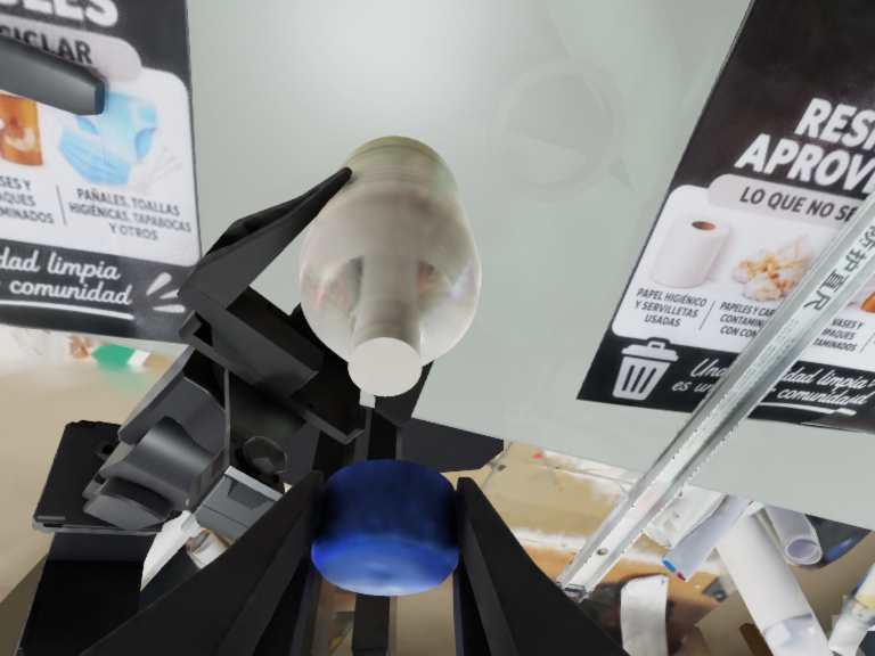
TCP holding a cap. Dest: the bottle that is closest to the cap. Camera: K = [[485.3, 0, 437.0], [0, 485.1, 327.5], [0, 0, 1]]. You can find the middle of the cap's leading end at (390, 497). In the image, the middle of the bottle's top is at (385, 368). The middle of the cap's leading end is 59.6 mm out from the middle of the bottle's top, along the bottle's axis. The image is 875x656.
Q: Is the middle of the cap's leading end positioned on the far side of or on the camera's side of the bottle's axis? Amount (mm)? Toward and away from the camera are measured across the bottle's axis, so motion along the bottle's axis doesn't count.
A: Camera's side, 10.6 mm

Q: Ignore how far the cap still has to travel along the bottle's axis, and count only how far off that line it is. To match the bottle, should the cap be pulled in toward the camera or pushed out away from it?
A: Pushed out

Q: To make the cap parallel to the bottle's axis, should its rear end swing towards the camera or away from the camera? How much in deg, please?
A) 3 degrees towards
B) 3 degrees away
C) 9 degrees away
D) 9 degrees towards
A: D

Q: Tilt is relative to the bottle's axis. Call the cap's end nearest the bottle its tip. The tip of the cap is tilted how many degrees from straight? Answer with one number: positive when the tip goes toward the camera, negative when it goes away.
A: +9°

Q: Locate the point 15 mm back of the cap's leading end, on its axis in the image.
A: (384, 569)

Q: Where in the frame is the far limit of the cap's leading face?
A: (387, 529)

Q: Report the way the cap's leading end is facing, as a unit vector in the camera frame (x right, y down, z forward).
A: [-0.01, -0.65, 0.76]

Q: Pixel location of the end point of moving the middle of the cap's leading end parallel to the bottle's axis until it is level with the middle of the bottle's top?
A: (396, 342)
